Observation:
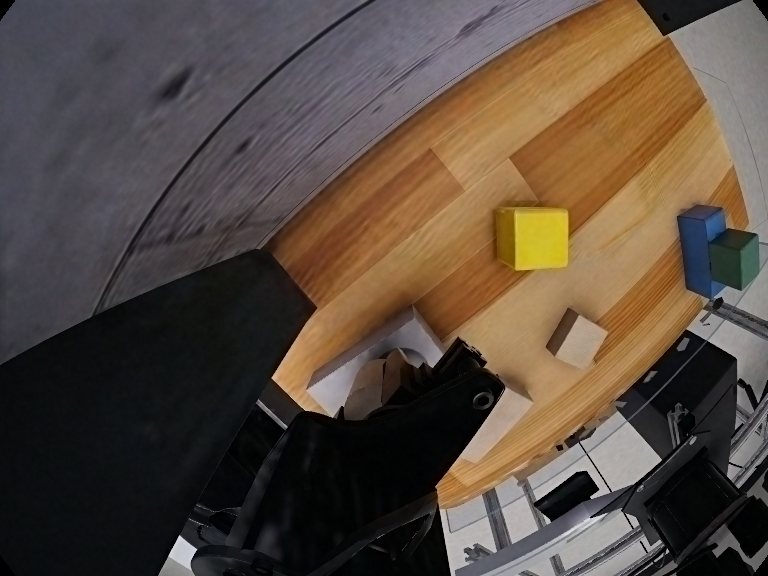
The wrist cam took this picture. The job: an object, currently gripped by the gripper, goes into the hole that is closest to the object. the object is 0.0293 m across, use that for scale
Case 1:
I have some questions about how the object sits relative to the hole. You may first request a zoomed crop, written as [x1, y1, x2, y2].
[300, 300, 480, 480]
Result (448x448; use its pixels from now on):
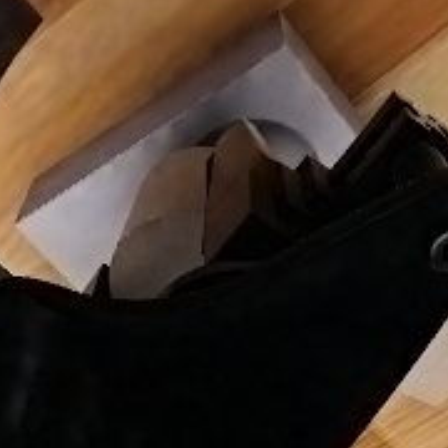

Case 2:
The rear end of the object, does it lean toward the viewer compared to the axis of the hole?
Yes

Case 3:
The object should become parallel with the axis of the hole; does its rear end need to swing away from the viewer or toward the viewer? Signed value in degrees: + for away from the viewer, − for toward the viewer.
6.7

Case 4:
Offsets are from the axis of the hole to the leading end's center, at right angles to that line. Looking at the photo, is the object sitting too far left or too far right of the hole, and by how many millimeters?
Too far left, 9.7 mm

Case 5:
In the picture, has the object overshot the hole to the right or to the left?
It has overshot to the left.

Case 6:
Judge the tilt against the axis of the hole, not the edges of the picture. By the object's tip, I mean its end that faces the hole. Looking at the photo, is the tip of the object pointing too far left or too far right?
It's pointing too far right.
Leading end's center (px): (206, 212)
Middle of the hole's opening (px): (252, 181)
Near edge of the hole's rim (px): (253, 118)
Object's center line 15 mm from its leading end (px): (200, 245)
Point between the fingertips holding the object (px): (206, 244)
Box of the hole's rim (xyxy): [182, 118, 322, 238]
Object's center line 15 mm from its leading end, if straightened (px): (204, 253)
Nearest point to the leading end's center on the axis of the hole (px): (254, 206)
